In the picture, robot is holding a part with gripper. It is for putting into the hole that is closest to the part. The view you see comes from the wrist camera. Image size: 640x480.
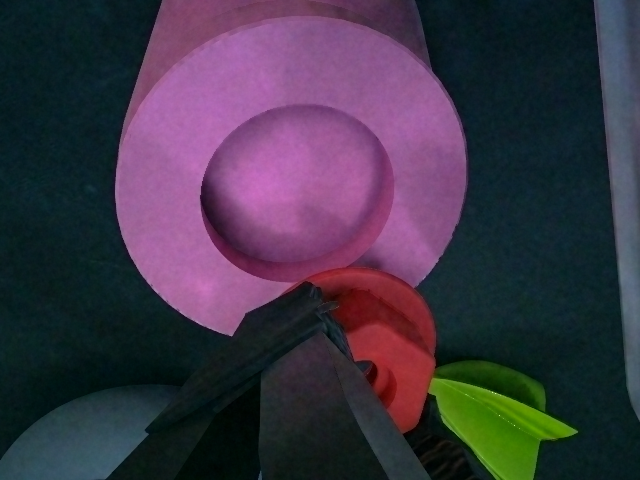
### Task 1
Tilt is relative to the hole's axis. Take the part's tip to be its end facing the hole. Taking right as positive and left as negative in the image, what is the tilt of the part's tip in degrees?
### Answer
-1.9°
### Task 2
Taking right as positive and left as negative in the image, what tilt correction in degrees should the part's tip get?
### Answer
1.9°
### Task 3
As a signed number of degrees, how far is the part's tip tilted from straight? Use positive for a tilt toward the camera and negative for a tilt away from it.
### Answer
-2.7°
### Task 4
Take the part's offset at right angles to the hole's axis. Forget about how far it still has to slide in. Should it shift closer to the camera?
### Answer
Yes
